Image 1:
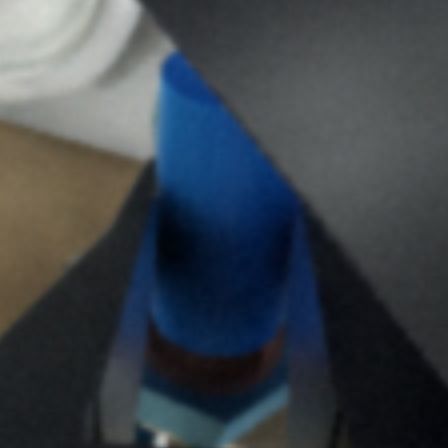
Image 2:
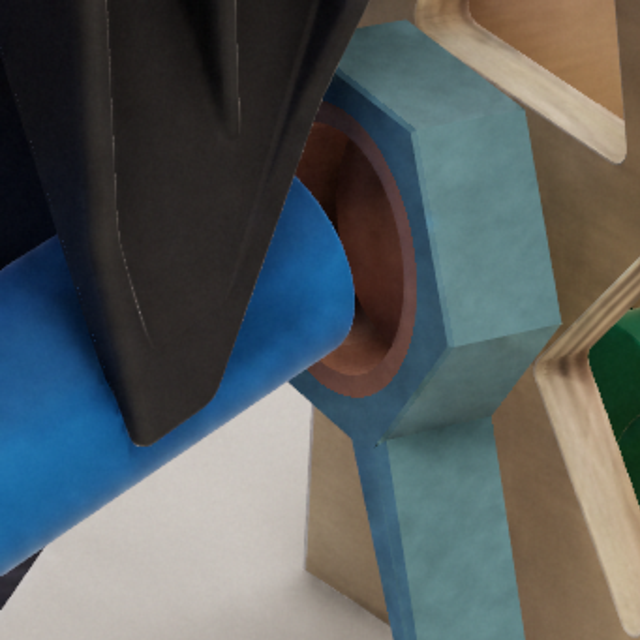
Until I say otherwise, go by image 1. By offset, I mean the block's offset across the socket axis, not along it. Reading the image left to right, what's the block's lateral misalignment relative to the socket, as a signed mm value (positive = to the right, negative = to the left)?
+1 mm
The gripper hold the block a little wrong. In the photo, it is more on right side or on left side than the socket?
Right side
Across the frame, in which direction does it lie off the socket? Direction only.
right
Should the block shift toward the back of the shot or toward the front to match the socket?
Toward the back
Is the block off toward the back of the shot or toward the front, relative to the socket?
Toward the front
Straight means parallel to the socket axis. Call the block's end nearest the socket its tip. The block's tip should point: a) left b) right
a
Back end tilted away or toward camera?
away
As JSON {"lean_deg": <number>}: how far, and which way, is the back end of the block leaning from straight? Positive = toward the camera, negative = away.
{"lean_deg": -14}
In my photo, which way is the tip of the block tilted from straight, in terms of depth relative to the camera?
Toward the camera
